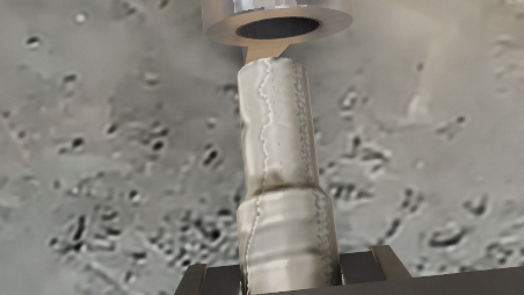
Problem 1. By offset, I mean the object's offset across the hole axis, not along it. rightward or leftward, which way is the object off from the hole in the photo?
leftward
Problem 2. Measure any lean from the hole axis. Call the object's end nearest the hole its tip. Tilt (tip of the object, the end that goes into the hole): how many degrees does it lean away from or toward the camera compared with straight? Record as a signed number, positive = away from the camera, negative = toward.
15°
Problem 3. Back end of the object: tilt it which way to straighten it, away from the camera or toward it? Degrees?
Away from the camera, 15°
